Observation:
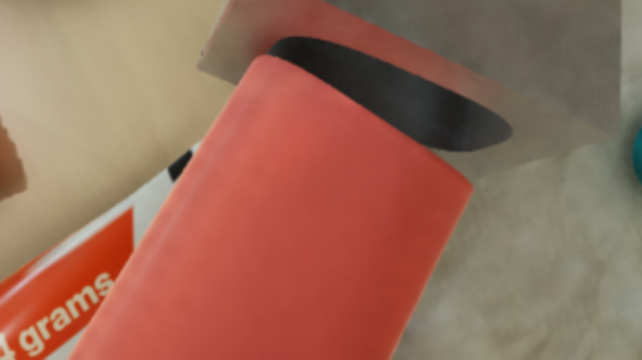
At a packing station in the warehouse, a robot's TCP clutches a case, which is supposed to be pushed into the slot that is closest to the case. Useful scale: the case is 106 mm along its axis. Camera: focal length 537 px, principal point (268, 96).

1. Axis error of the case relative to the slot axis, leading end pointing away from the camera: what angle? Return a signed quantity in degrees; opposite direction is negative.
-1
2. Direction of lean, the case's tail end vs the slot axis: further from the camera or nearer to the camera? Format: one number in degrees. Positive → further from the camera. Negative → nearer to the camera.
1
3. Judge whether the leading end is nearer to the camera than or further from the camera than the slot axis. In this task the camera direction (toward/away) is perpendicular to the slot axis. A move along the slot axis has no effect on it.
further
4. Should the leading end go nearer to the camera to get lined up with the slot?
yes
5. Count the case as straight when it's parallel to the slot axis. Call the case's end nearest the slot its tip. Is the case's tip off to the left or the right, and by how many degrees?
The right, 14°
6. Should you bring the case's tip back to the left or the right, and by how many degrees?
The left, 14°
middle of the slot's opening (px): (386, 98)
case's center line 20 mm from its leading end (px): (301, 232)
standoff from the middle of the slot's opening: 5 mm
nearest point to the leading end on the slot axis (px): (379, 127)
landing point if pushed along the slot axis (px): (366, 99)
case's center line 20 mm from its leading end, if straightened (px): (331, 244)
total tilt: 14°
